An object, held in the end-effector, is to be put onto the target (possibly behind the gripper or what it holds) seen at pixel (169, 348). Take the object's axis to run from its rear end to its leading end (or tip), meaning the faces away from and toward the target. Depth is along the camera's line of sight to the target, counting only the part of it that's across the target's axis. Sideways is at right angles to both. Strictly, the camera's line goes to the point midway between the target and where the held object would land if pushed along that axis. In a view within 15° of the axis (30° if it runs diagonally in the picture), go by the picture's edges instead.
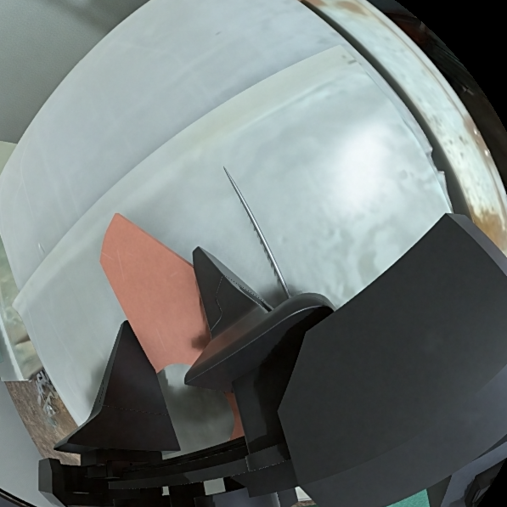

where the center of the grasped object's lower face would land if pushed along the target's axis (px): x=225, y=356
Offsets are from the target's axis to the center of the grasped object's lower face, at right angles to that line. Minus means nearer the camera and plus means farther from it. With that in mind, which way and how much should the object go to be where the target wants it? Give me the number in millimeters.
+22.9 mm
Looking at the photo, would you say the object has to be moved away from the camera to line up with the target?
Yes
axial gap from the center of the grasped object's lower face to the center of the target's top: 21.3 mm
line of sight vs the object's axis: 39°
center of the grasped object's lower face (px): x=212, y=375
